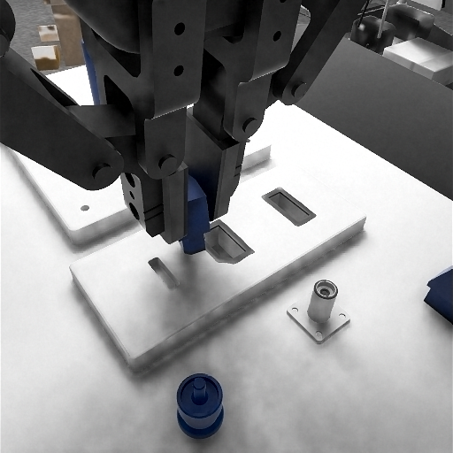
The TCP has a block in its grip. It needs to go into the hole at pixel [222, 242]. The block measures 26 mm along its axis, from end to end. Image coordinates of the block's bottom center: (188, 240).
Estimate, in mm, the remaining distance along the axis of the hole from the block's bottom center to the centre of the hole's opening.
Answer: 5.7 mm
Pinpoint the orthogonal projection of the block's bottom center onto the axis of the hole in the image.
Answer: (222, 232)
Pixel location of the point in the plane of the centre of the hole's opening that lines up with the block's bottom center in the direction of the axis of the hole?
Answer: (189, 250)
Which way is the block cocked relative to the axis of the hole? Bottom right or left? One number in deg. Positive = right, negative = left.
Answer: 5
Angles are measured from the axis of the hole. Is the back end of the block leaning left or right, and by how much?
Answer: Left, 5°
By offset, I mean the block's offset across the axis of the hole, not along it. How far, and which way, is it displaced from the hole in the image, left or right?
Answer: 13.1 mm left
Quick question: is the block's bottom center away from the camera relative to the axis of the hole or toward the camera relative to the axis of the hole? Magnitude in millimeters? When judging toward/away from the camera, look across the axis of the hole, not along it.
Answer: toward, 3.9 mm
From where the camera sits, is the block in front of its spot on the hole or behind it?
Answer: in front
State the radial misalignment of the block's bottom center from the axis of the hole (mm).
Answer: 13.7 mm
